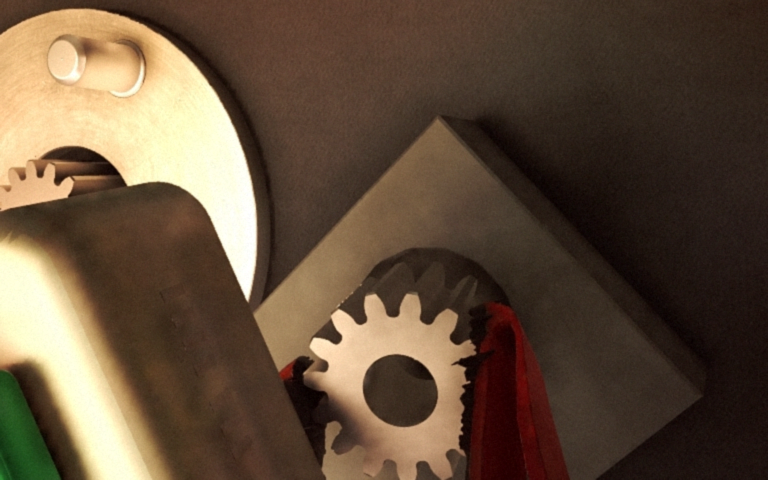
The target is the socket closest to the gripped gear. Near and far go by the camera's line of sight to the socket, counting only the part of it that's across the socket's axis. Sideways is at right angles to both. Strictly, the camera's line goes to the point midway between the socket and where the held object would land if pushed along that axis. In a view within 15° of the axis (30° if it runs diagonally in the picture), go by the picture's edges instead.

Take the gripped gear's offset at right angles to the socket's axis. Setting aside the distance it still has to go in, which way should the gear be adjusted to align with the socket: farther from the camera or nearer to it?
Farther
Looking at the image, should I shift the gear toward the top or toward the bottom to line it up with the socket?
Shift it toward the top of the image.
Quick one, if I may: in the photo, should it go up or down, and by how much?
Up, 2.0 mm
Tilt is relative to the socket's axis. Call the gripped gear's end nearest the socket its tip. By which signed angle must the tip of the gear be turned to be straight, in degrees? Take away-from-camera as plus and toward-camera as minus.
-2°
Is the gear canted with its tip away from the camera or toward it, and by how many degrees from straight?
Tip away from the camera, 2°
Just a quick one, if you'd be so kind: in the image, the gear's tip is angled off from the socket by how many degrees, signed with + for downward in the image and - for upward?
-10°
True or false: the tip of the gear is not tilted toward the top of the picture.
False
